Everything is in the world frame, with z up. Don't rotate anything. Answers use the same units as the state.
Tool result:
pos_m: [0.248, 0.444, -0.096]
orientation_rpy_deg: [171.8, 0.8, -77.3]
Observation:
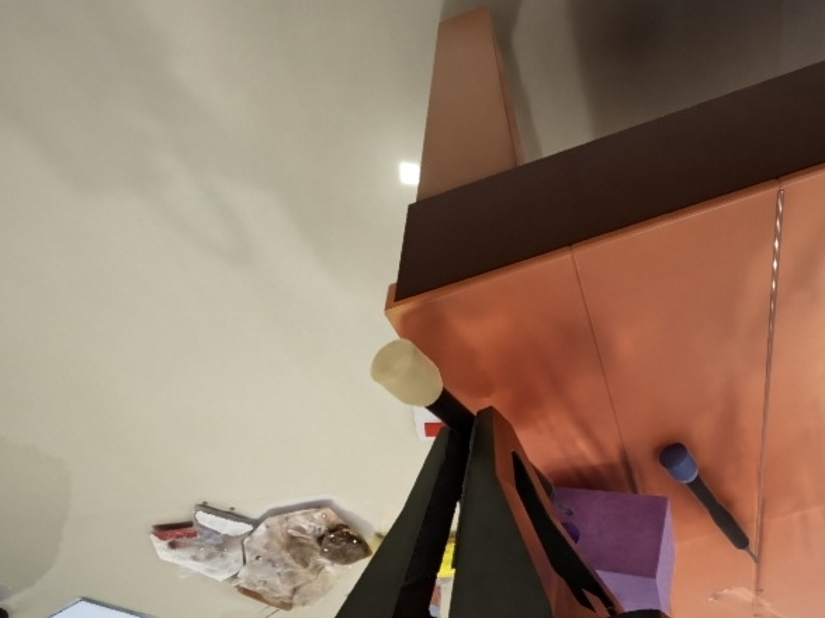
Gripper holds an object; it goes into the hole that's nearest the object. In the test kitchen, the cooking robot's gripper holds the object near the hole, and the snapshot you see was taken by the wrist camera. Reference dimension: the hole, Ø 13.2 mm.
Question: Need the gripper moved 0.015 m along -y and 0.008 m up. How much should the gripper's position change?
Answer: [0.000, -0.015, 0.008]
